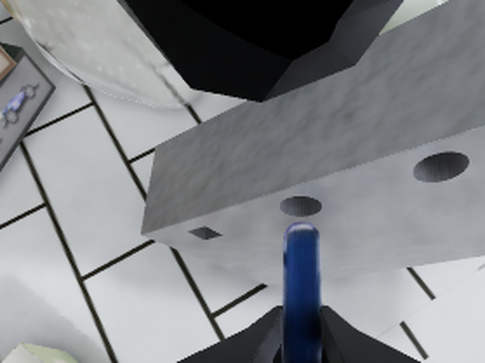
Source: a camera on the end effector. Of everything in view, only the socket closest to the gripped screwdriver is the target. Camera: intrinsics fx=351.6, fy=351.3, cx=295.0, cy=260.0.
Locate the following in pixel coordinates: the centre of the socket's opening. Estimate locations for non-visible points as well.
(300, 206)
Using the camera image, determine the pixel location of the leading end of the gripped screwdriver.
(301, 225)
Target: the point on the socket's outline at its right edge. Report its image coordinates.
(322, 207)
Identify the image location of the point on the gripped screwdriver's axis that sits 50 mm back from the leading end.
(302, 353)
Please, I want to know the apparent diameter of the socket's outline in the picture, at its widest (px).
42 px
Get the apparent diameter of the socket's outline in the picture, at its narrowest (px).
21 px
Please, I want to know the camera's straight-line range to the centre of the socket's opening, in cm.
13.5 cm
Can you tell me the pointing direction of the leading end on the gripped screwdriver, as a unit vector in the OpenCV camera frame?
[0.00, -0.92, 0.40]
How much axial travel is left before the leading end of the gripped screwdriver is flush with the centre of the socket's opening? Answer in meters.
0.0035 m
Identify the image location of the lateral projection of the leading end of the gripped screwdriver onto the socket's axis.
(300, 215)
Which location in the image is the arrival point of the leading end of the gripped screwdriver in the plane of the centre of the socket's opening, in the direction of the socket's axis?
(301, 217)
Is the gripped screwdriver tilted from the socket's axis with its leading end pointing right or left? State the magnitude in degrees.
left, 1 degree
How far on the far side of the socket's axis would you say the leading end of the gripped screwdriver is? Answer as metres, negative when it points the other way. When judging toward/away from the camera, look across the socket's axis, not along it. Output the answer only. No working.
0.0091
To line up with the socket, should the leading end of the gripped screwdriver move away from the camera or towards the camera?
towards
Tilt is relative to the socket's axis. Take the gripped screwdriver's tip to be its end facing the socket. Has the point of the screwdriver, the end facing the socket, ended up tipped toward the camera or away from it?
Away from it
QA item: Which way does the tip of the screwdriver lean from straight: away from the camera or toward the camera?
The tip leans 4° away from the camera.
